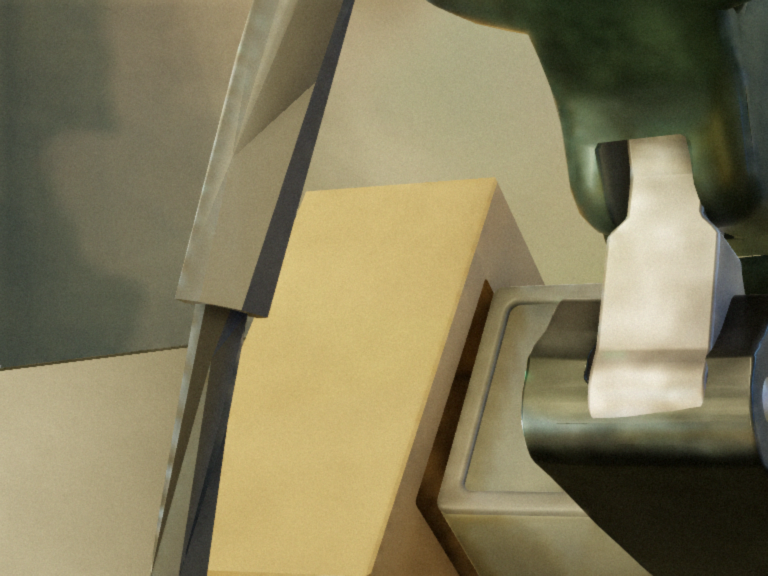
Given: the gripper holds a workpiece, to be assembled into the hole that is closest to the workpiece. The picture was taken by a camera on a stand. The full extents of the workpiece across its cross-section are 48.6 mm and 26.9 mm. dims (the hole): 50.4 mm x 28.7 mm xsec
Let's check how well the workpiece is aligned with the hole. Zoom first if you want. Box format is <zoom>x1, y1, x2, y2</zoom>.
<zoom>160, 146, 590, 576</zoom>
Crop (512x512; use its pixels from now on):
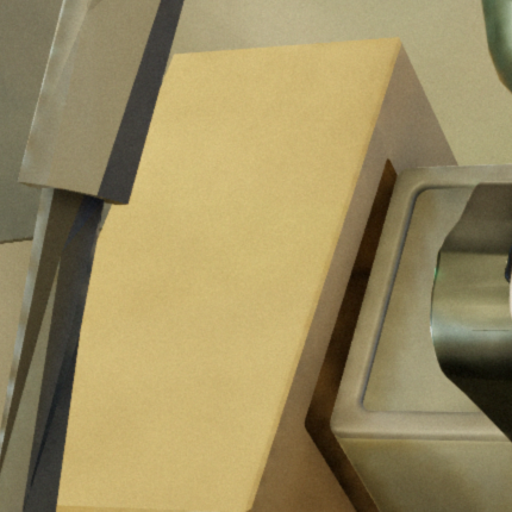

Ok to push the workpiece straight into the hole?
Yes. It's lined up and straight, so slide it straight in.

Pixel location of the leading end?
(391, 344)

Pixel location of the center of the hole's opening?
(379, 342)

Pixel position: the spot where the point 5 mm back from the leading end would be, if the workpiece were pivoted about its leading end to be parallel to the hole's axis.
(421, 344)

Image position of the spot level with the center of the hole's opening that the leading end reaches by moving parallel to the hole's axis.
(380, 344)

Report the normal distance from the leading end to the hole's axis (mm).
1 mm
